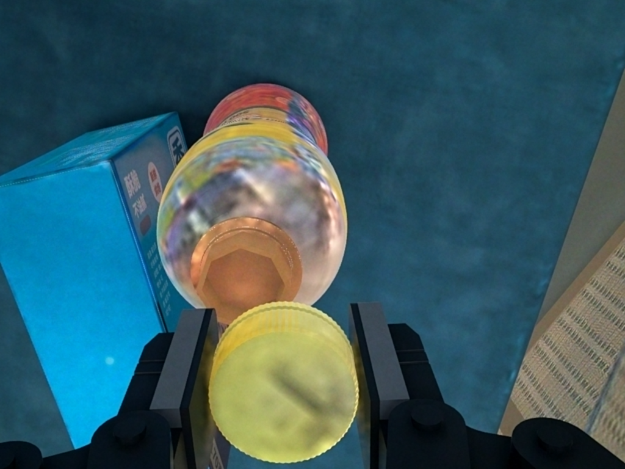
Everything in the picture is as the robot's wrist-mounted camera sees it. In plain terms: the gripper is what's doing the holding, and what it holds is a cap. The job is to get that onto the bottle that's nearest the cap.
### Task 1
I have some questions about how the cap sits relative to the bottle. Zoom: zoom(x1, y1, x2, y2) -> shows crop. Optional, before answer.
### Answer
zoom(150, 199, 420, 469)
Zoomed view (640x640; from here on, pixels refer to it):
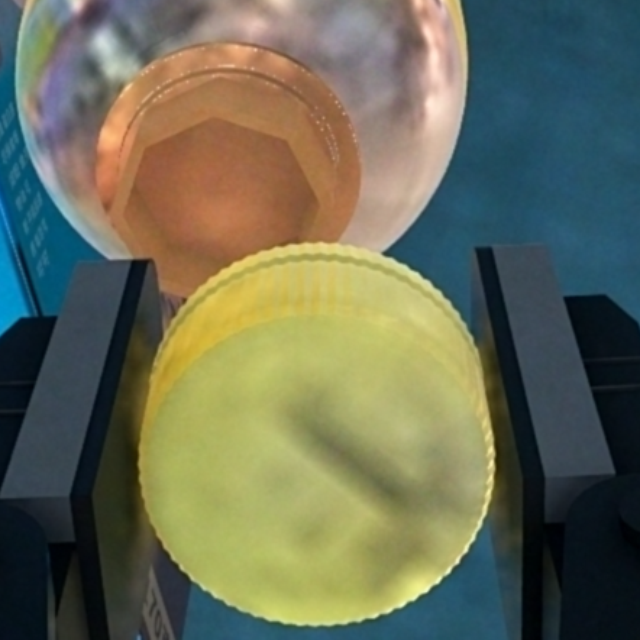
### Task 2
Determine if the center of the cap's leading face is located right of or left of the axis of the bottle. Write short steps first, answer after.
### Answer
Leading end at (318,398), bottle at (221,209)
Gap along the axis ≈ 35.4 mm
Pushed straight on, it lands at (325,242)
Its miss has a component of 106.9 px right
Scale that way ≈ 8.91 px/mm
Offset = 106.9 / 8.91 = 12.0 mm
Final answer: Right
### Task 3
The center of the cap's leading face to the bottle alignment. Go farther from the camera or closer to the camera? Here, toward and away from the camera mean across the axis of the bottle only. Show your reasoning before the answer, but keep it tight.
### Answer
Leading end at (318,398), bottle at (221,209)
Gap along the axis ≈ 35.4 mm
Pushed straight on, it lands at (325,242)
Its miss has a component of 20.1 px farther from the camera
Scale that way ≈ 8.22 px/mm
Offset = 20.1 / 8.22 = 2.4 mm
Final answer: Closer
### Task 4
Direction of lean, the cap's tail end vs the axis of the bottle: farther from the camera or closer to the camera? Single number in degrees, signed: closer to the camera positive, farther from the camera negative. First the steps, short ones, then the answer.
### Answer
If it were straight, the cap would be seen about 29° from end-on
It's seen about 26° from end-on
Its tail end leans 29 - 26 = 3° closer to the camera, so its leading end points farther from the camera
Final answer: +3
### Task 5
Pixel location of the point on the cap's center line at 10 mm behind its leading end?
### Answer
(315,451)
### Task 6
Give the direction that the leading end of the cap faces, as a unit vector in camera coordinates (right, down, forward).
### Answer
[-0.02, -0.25, 0.97]
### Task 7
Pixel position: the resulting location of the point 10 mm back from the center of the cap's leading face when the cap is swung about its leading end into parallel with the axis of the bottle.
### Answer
(315,457)
